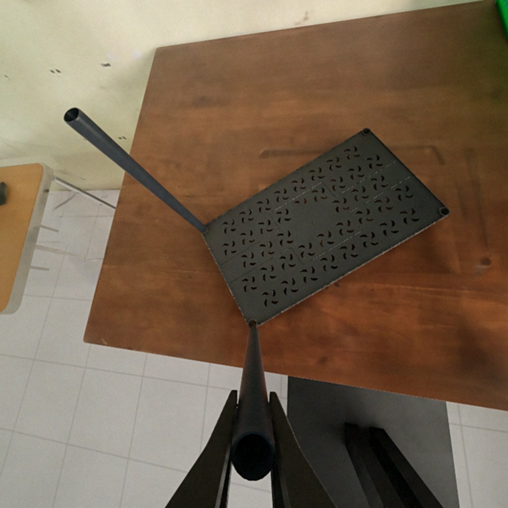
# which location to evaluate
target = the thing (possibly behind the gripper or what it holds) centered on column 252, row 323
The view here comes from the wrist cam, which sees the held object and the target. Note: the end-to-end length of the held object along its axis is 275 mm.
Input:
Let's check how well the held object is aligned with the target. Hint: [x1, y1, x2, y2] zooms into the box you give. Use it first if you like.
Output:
[210, 280, 310, 380]
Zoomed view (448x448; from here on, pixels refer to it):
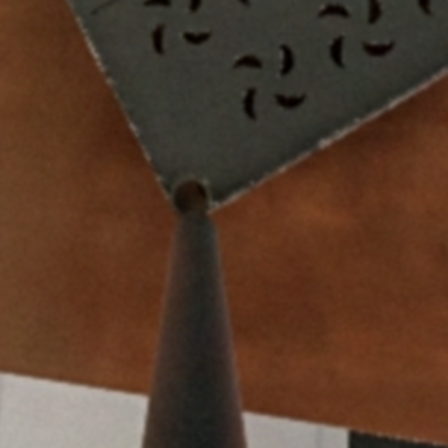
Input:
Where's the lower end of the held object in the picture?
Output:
(194, 227)
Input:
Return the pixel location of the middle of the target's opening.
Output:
(190, 197)
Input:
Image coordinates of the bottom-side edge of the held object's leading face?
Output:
(194, 245)
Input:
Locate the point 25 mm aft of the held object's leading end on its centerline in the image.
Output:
(194, 238)
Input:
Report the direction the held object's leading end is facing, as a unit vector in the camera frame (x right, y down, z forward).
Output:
[0.00, 0.21, 0.98]
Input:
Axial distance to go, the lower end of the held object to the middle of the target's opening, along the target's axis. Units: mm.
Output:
Unclear when looking along the axis: probably 0 to 21 mm. A look from the side would help.
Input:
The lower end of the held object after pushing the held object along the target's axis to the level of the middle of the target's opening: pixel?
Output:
(196, 226)
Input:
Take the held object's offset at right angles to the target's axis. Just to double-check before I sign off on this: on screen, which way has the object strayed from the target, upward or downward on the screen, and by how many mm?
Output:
Downward, 10 mm
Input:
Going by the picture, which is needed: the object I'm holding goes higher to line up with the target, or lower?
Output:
higher
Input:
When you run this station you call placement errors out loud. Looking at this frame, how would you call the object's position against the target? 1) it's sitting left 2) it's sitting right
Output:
2
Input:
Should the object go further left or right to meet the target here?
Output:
left
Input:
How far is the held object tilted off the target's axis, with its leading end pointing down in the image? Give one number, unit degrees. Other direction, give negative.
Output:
-1
